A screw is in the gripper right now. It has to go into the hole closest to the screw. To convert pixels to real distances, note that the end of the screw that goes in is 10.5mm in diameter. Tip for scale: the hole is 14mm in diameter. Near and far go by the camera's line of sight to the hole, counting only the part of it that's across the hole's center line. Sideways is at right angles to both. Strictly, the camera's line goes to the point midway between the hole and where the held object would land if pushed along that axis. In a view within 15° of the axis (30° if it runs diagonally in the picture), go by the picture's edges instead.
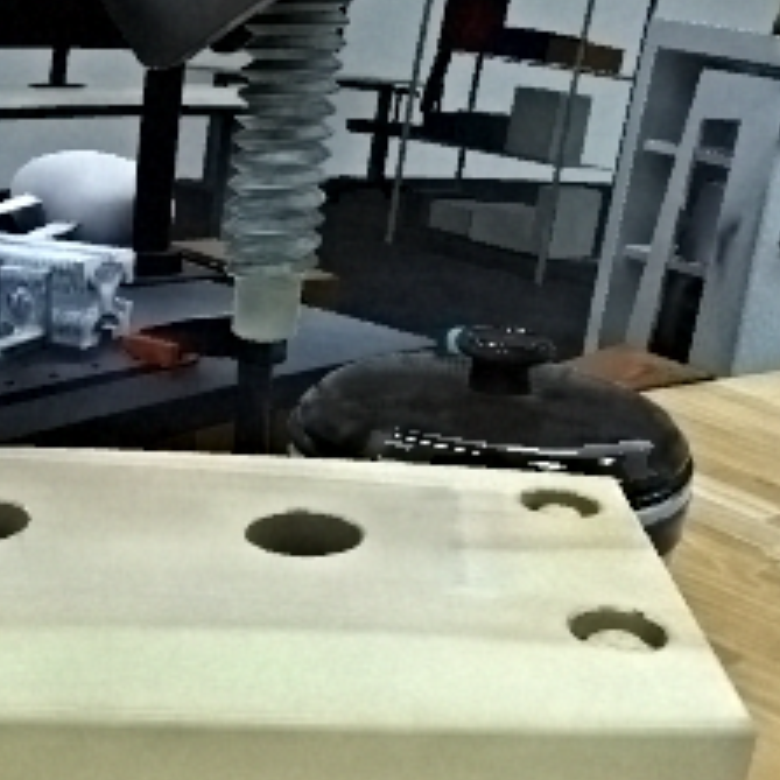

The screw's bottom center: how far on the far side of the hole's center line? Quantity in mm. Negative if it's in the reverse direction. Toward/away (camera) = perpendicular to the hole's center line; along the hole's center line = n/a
+3

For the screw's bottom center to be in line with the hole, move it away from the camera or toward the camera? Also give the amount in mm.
toward, 3 mm
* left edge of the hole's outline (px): (244, 530)
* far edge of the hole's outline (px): (303, 509)
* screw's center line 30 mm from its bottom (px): (291, 63)
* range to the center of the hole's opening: 14.6 cm
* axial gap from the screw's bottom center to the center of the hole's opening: 22 mm
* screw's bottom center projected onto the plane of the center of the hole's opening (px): (253, 519)
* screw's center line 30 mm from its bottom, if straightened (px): (297, 62)
